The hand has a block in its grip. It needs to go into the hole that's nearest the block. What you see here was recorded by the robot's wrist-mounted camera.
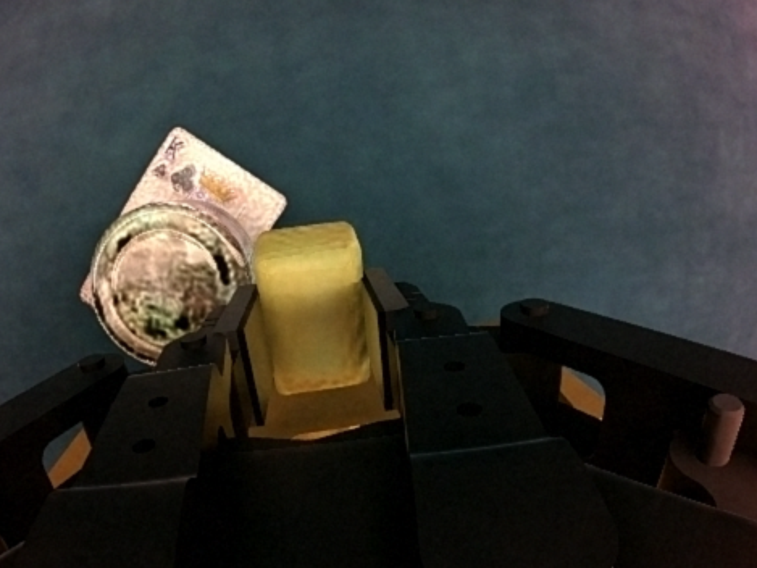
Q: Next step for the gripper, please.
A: Swing the block's rear end 10° away from the viewer, pivoting on its leading end. Move the block 11.8 mm toward the viewer. Then guide it straight in.
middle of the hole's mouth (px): (336, 447)
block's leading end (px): (324, 378)
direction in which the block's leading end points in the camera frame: [0.12, 0.91, 0.39]
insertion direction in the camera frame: [0.14, 0.96, 0.23]

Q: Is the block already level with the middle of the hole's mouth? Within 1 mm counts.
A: no
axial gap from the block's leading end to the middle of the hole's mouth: 16.0 mm
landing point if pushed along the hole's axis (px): (331, 425)
